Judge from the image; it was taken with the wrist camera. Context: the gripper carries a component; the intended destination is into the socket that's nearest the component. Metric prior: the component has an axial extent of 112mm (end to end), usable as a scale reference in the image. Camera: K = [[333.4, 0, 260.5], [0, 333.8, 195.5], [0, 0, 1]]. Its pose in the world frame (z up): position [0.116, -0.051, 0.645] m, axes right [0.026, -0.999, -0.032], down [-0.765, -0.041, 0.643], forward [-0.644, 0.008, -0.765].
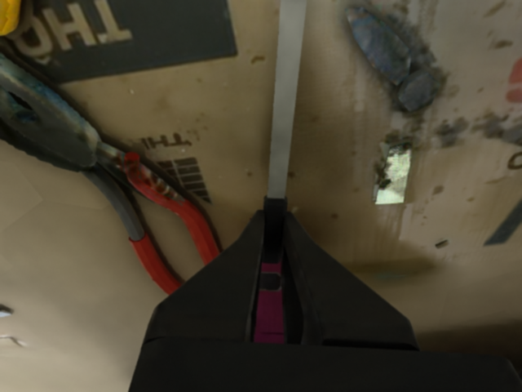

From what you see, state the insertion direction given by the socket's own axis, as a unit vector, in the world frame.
[-1.00, 0.00, 0.00]
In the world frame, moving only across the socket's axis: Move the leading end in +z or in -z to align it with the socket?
-z
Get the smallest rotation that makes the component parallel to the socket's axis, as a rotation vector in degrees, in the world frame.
[0, 0, 1]
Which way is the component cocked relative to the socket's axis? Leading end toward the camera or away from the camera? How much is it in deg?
0°
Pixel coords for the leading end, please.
[270, 260]
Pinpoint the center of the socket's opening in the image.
[268, 281]
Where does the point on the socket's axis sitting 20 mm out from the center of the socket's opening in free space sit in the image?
[270, 255]
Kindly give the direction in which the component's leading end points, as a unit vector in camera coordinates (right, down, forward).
[-0.04, 0.76, 0.65]
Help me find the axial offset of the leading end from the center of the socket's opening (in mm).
19.0
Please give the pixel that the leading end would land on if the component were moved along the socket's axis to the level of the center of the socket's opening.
[268, 284]
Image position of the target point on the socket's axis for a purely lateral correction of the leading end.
[270, 256]
